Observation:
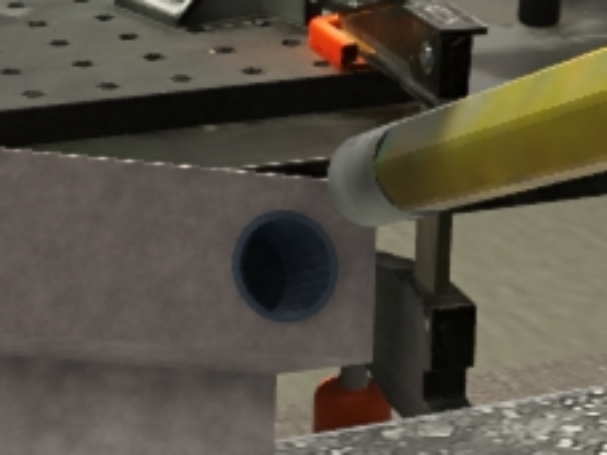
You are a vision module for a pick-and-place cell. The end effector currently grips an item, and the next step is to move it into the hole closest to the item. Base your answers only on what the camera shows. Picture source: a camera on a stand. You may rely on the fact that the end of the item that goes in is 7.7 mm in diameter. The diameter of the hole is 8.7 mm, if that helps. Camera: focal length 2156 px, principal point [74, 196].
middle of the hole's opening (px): [285, 266]
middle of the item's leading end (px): [361, 182]
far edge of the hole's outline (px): [328, 253]
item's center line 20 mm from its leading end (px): [459, 153]
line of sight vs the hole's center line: 22°
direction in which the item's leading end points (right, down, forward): [-0.24, 0.10, 0.97]
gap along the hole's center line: 16 mm
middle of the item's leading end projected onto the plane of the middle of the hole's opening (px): [291, 205]

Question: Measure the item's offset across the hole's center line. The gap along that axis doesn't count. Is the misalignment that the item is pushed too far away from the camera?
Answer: Yes

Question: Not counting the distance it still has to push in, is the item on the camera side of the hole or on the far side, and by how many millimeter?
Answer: On the far side, 2 mm.

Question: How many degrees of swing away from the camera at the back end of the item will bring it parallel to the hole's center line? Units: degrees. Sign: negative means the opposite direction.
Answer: 2

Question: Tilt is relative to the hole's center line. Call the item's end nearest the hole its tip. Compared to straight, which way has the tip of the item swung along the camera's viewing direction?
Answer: Away from the camera
